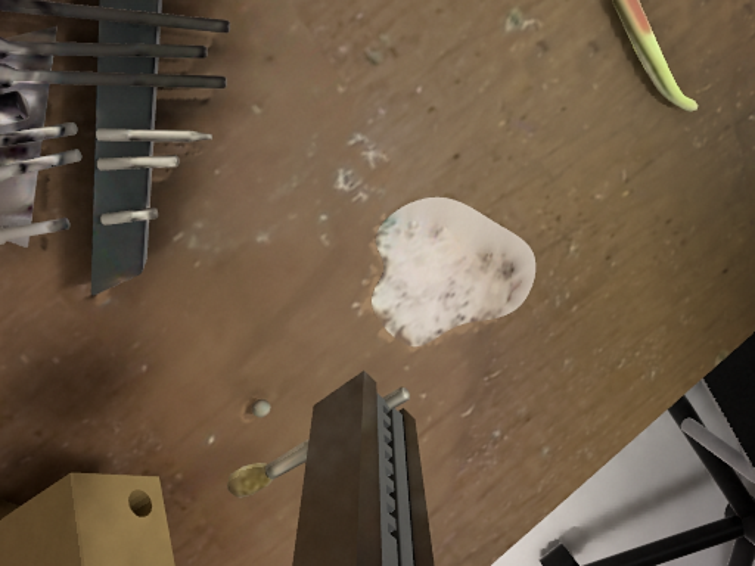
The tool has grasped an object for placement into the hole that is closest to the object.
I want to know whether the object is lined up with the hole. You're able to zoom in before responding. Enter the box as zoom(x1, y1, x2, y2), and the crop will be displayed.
zoom(0, 236, 330, 566)
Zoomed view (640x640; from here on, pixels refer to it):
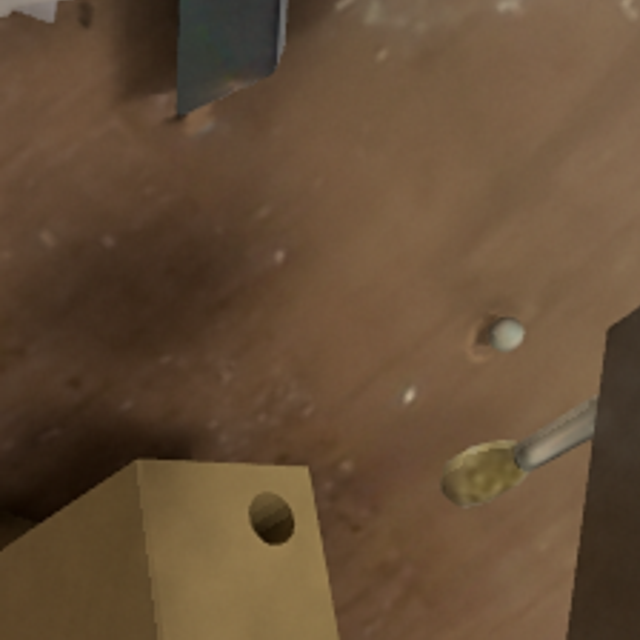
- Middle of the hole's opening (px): (271, 518)
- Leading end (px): (449, 490)
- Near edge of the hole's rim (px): (252, 529)
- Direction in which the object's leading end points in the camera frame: [-0.76, 0.51, 0.41]
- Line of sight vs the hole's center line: 44°
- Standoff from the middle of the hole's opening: 33 mm
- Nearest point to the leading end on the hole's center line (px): (462, 402)
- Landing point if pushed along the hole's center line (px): (250, 606)
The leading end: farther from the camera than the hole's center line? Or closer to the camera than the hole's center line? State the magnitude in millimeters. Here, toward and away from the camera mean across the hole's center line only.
9 mm closer
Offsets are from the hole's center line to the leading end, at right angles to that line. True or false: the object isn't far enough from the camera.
True
